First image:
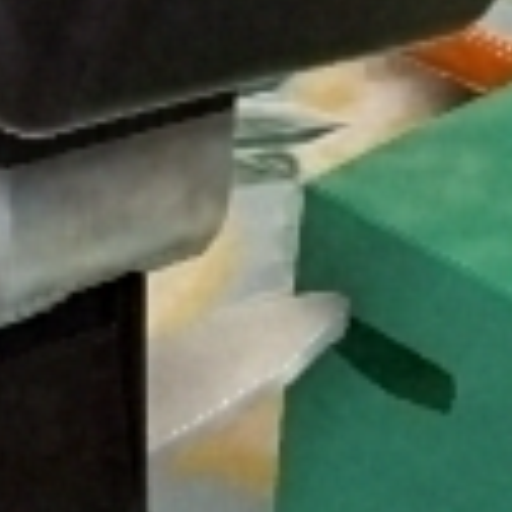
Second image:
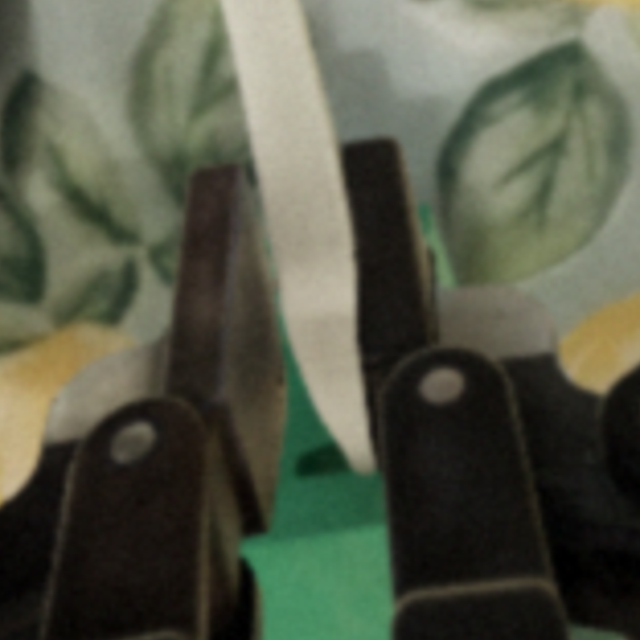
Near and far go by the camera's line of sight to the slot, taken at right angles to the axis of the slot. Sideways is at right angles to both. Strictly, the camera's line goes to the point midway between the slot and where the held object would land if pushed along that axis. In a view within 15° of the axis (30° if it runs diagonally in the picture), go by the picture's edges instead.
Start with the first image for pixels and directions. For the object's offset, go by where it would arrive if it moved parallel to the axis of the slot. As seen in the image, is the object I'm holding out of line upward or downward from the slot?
upward
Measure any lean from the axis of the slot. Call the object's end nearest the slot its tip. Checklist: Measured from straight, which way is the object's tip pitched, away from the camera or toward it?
The tip is pitched 6° toward the camera.
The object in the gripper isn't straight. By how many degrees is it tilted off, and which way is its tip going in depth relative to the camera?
6°, tip toward the camera
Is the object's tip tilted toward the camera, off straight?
Yes.
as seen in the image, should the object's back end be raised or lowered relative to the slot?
it should be lowered.
